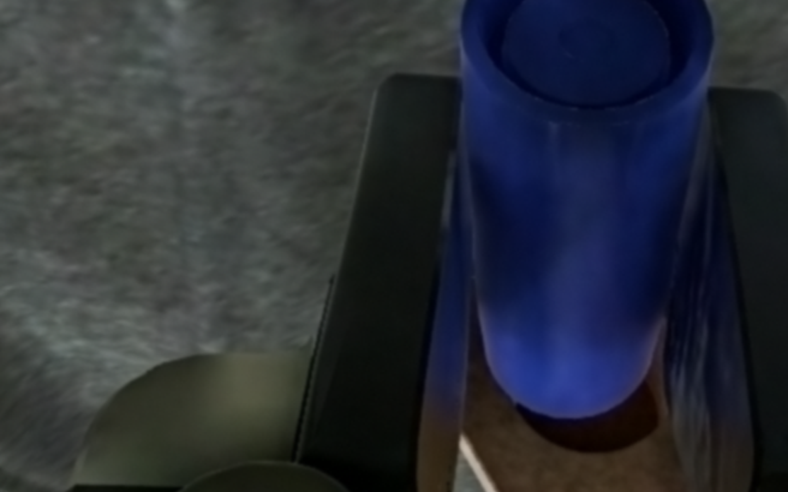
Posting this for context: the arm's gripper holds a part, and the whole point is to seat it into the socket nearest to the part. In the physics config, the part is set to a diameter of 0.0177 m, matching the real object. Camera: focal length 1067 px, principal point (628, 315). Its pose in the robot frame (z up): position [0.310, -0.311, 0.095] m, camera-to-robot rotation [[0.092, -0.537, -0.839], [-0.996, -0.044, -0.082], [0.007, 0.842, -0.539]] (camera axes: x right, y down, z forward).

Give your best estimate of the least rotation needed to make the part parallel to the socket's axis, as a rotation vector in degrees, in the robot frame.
[0, -10, 0]

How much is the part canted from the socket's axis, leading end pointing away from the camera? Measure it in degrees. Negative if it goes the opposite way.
-10

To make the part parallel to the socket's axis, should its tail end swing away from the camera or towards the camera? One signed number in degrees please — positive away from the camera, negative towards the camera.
-10

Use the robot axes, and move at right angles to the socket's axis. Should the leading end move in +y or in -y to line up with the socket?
-y

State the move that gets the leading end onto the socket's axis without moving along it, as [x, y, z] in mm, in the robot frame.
[0.1, -2.9, 0.0]

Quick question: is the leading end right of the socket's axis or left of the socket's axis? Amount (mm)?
2.8 mm left

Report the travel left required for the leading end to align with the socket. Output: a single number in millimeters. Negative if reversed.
-2.8
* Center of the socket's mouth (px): (594, 365)
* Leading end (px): (569, 343)
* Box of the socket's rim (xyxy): [505, 282, 681, 453]
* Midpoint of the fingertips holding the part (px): (572, 180)
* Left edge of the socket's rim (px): (505, 357)
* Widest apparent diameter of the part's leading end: 168 px
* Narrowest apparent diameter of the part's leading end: 149 px
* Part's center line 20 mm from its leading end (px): (575, 239)
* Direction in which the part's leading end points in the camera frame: [-0.08, 0.47, 0.88]
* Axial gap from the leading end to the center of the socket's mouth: 8.3 mm
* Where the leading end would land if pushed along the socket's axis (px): (568, 364)
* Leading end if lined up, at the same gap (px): (597, 344)
